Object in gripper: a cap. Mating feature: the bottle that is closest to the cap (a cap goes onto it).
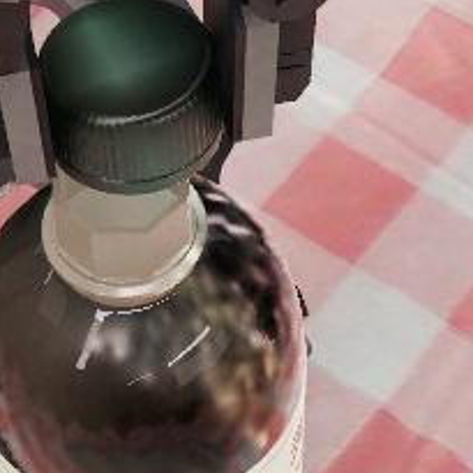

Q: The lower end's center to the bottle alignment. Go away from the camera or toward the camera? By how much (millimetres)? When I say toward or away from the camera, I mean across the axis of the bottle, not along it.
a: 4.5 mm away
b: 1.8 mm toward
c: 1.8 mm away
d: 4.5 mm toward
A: d
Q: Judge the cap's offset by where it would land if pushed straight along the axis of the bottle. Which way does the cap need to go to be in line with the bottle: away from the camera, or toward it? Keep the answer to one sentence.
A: It needs to go toward the camera.
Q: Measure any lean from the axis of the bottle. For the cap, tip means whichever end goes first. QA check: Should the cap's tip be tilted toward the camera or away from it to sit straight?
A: The tip should be tilted 5° away from the camera.
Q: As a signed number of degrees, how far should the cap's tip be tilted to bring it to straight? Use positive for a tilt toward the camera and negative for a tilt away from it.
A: -5°
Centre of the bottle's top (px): (120, 177)
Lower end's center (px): (134, 126)
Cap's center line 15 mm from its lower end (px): (127, 66)
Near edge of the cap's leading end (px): (139, 196)
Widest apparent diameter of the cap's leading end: 179 px
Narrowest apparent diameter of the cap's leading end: 135 px
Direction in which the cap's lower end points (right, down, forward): [0.07, 0.64, 0.77]
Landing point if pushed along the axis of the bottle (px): (136, 154)
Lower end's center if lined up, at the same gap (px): (118, 149)
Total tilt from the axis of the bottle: 5 degrees
